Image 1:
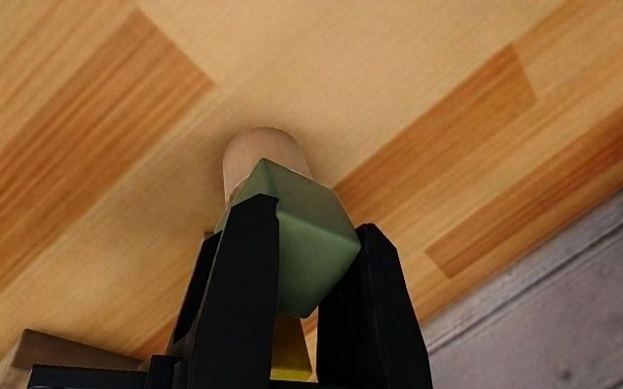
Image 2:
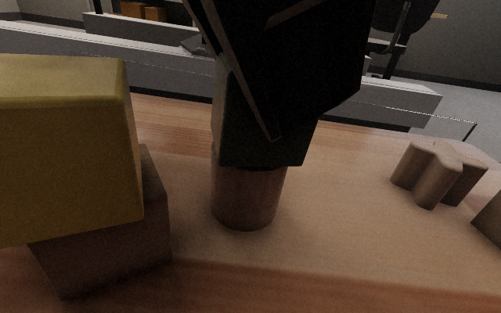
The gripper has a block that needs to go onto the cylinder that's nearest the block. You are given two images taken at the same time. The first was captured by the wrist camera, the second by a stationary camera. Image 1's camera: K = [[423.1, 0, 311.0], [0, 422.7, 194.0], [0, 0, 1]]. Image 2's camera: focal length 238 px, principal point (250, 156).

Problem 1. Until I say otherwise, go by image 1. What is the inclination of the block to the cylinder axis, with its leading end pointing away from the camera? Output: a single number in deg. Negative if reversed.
0
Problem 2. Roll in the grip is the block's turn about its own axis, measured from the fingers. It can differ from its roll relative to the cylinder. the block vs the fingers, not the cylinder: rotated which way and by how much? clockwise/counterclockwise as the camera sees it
clockwise, 10°
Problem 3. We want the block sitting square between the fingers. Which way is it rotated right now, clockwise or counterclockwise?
Right now it's rotated clockwise, by 10°.
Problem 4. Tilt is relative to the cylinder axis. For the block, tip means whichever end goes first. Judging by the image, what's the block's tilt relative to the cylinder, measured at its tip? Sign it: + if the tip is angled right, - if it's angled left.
-2°
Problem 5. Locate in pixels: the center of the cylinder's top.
(274, 208)
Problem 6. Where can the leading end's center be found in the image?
(275, 210)
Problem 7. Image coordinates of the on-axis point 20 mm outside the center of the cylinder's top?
(284, 251)
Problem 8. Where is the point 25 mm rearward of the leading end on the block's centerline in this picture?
(292, 266)
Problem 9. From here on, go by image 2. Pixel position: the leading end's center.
(253, 144)
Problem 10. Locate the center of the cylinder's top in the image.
(251, 147)
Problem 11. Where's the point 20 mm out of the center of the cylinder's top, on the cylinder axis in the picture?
(259, 93)
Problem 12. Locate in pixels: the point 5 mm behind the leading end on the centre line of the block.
(255, 132)
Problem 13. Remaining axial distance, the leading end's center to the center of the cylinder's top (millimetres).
1.2 mm
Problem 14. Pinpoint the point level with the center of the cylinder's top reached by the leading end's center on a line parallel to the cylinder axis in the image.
(252, 147)
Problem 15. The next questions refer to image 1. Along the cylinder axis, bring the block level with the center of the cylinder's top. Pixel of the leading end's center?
(274, 207)
